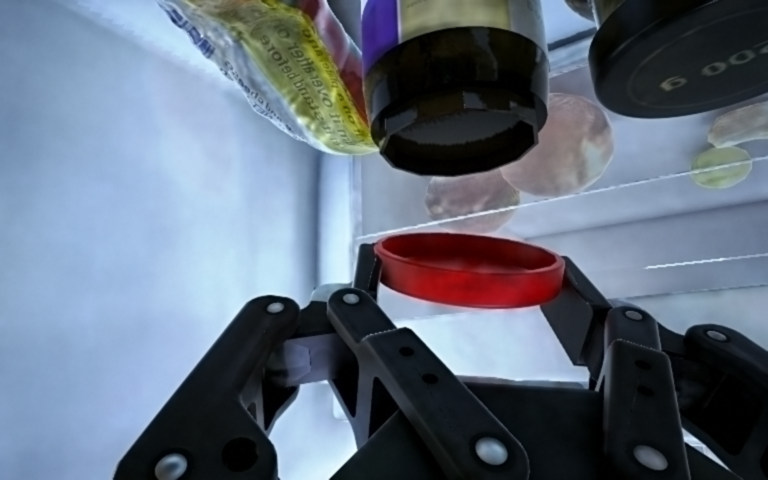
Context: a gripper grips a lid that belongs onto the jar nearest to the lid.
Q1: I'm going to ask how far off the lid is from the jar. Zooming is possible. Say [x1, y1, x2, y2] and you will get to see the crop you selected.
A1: [310, 50, 590, 330]
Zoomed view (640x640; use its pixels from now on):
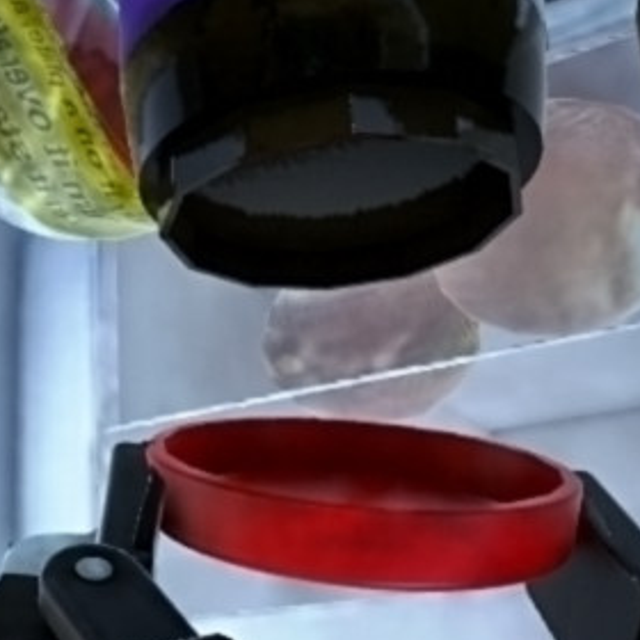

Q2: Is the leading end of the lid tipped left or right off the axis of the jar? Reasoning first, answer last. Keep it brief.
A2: Leading end at (357, 454)
10 mm back along its center line: (351, 518)
If it were straight, that would be at (362, 519)
The difference has a component of 10.5 px left
At about 6.72 px/mm, that's 10.5 / 6.72 = 1.6 mm
Its tail end leans asin(1.6 / 10) = 9° that way, so its leading end points right
Answer: Right

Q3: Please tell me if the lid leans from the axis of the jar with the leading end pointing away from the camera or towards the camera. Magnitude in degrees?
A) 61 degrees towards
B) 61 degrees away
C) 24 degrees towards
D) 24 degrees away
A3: C
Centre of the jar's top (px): (338, 224)
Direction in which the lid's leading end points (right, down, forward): [0.05, -0.98, -0.19]

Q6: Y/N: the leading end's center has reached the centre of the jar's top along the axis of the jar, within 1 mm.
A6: No
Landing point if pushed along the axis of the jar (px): (340, 223)
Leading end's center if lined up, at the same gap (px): (354, 454)
